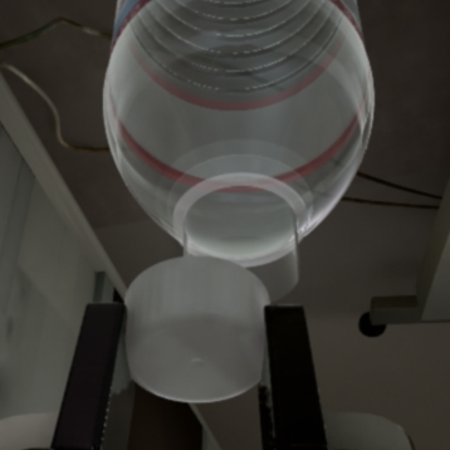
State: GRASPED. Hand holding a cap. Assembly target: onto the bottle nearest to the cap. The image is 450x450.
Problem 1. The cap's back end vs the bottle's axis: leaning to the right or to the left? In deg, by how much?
1.0° right

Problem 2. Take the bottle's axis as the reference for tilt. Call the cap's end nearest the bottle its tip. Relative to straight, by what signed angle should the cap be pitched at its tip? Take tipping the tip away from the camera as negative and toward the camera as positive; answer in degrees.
+6.9°

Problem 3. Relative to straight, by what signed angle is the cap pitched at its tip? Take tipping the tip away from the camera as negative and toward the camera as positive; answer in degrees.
-6.9°

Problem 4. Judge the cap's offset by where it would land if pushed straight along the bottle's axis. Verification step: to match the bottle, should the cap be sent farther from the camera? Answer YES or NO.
YES
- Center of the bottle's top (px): (240,226)
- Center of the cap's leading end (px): (197,308)
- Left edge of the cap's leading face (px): (124,309)
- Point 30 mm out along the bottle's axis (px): (242,347)
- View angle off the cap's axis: 48.1°
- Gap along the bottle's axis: 23.7 mm
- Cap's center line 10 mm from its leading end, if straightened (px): (196,354)
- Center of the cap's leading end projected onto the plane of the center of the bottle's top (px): (200,215)
